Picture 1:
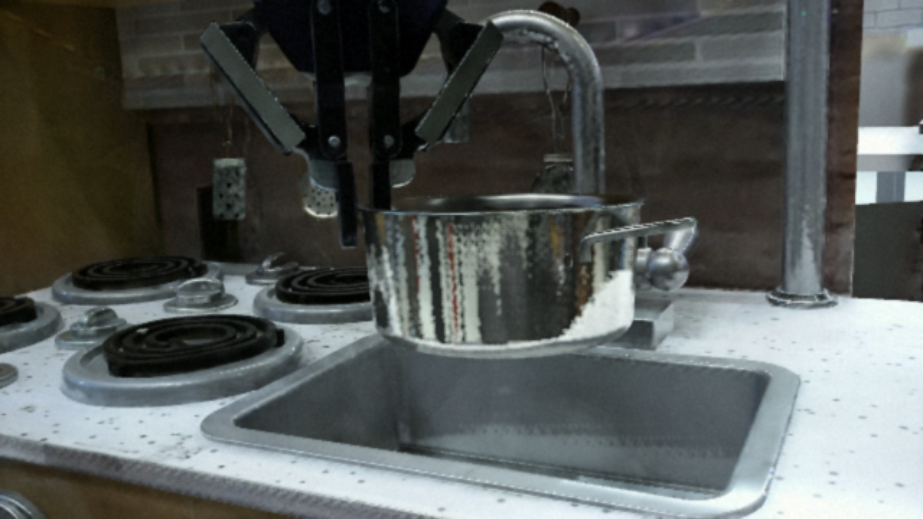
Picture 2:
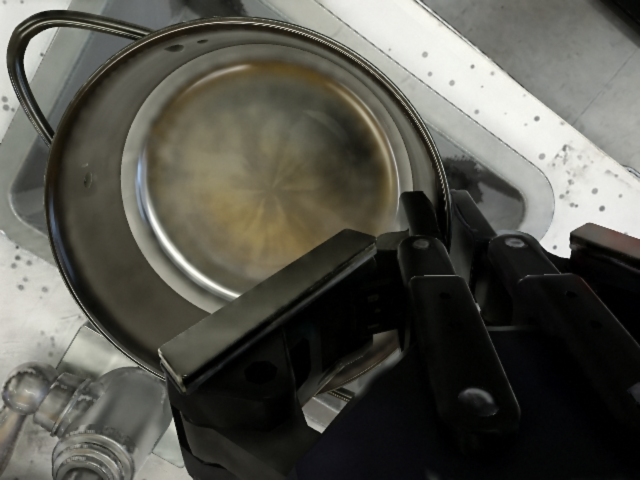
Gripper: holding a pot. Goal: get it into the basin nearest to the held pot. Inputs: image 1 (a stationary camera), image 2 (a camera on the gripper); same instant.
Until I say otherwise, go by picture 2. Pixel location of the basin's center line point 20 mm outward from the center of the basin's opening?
(262, 214)
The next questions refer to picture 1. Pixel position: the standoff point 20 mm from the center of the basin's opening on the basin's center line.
(509, 357)
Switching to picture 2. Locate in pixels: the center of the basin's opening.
(267, 205)
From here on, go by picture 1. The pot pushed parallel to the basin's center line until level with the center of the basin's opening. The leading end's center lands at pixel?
(505, 408)
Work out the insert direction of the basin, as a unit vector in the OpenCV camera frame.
[0.04, 0.98, 0.19]
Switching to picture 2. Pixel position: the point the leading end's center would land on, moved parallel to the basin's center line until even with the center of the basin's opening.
(278, 176)
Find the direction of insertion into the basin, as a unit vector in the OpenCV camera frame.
[0.01, -0.29, 0.96]
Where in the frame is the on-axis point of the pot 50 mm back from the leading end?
(251, 225)
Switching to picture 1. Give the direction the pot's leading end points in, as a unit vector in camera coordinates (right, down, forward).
[0.03, 0.99, 0.12]
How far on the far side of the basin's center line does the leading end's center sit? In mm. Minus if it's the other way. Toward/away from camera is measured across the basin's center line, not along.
-16.1
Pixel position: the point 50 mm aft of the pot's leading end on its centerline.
(500, 227)
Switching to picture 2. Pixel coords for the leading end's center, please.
(270, 189)
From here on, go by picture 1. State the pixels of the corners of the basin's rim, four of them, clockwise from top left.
(219, 426), (389, 335), (774, 370), (722, 503)
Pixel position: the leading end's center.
(503, 335)
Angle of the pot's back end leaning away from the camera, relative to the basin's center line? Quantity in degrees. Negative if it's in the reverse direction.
4
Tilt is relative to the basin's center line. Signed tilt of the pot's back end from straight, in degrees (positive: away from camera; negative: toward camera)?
+4°
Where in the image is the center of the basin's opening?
(510, 396)
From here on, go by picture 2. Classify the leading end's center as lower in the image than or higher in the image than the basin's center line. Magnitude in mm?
Higher, 15.3 mm
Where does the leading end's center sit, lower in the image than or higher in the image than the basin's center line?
Higher
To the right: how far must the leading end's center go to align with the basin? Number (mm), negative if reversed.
-5.9
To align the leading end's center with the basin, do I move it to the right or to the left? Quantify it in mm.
Left, 5.9 mm
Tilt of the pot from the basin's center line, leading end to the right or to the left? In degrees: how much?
Right, 1°
